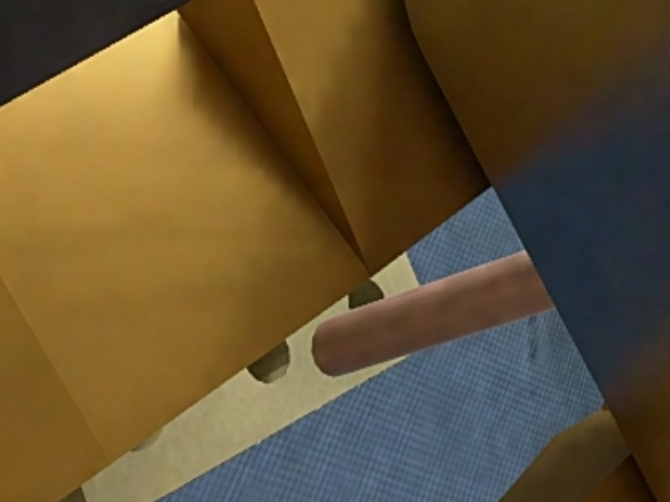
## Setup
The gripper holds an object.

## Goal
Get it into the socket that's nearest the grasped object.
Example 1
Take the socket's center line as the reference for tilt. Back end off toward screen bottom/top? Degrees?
Toward screen bottom, 6.3°

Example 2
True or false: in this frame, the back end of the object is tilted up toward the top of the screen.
False

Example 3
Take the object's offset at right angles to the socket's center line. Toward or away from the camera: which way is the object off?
Toward the camera

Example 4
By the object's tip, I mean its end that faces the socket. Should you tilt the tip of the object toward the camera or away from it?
toward

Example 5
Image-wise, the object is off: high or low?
Low

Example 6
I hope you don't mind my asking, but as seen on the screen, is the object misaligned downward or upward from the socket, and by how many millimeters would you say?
Downward, 3.2 mm

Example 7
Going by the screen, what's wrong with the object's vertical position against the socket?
It's low
